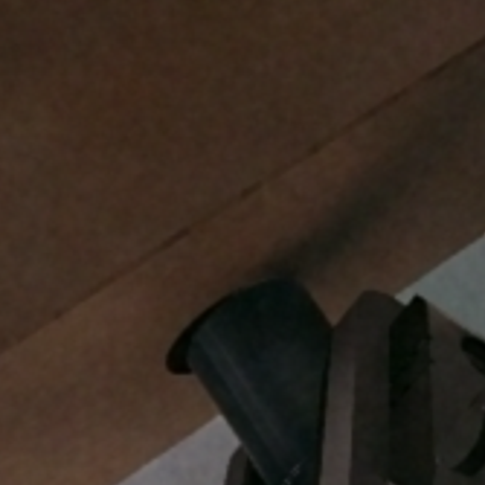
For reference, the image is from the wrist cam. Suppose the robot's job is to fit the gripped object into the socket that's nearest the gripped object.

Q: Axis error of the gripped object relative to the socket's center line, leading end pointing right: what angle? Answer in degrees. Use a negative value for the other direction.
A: 0.3
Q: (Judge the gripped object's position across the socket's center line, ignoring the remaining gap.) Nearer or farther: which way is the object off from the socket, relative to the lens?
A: Nearer
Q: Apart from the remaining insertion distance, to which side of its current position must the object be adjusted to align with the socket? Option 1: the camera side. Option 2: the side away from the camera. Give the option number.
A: 2
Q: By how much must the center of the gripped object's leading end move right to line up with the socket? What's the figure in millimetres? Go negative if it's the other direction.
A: -1.8
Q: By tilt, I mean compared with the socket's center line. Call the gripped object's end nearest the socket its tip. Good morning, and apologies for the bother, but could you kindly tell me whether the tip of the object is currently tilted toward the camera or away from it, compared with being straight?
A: Away
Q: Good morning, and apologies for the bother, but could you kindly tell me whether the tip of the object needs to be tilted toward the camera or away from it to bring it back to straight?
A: Toward
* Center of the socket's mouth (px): (229, 326)
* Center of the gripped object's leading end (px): (246, 324)
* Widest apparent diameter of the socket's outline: 149 px
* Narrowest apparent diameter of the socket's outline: 53 px
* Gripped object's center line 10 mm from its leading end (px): (293, 392)
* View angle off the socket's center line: 69.3°
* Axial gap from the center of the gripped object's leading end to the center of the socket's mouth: 1.6 mm
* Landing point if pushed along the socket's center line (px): (238, 313)
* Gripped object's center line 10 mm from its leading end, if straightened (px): (295, 395)
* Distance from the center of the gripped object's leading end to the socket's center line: 2.4 mm
